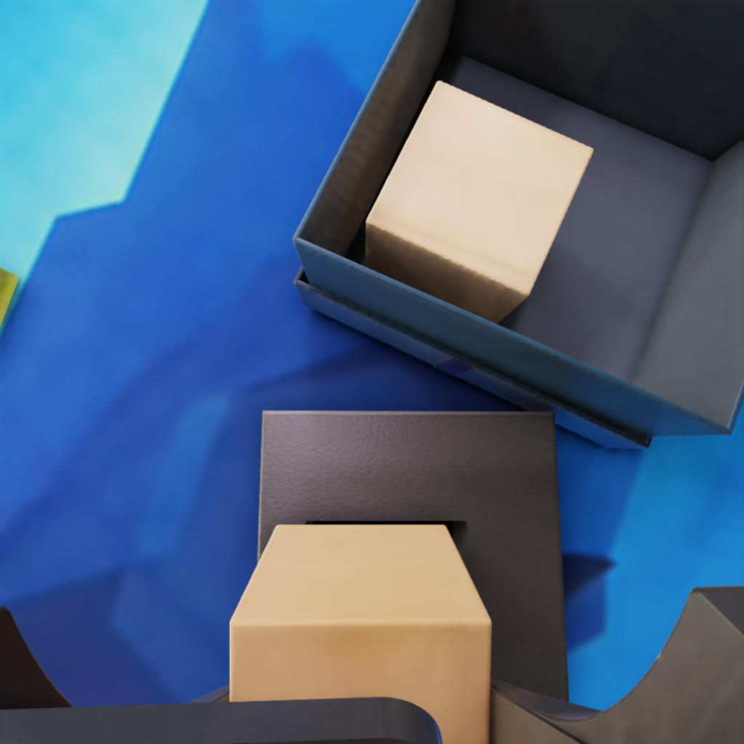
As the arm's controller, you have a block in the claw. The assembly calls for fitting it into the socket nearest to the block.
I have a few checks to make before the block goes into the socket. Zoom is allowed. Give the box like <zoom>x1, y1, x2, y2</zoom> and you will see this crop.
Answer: <zoom>60, 324, 480, 744</zoom>
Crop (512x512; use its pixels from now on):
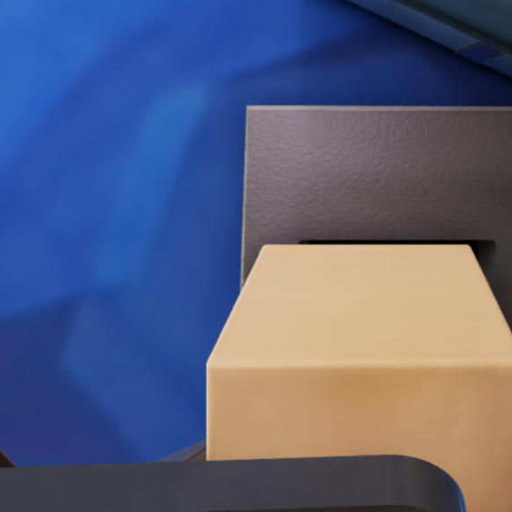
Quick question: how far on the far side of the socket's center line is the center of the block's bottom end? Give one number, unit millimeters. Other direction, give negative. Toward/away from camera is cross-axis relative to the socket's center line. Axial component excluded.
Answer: -4.1
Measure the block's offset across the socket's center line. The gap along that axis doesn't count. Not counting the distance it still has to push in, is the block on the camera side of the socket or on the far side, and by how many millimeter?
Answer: On the camera side, 4.1 mm.
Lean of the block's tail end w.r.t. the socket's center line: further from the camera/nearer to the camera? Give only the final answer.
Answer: further
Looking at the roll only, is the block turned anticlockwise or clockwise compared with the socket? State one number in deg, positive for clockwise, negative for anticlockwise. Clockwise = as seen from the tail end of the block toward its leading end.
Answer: 0.1
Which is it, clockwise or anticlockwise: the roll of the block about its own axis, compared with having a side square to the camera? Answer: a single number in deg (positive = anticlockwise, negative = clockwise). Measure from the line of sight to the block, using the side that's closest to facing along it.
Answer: -0.3
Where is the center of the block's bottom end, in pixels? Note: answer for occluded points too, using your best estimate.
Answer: [366, 347]
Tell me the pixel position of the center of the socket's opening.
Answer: [397, 346]
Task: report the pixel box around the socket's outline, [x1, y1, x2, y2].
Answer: [293, 239, 501, 459]
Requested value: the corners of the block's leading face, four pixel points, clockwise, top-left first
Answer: [262, 243], [470, 243], [467, 448], [263, 449]
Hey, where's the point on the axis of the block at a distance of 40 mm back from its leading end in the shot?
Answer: [366, 444]
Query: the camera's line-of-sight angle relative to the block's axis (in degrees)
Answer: 28.5°
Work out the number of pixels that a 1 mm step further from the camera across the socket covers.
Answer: 3.5
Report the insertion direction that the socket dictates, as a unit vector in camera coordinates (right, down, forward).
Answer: [-0.02, 0.14, 0.99]
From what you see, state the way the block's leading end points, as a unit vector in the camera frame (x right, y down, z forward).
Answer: [-0.02, -0.05, 1.00]
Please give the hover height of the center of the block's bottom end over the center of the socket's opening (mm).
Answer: 11.0 mm
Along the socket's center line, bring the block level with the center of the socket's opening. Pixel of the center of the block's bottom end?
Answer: [366, 334]
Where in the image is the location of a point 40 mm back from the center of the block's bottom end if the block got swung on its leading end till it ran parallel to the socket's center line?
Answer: [365, 409]
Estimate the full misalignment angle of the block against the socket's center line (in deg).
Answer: 10.7°
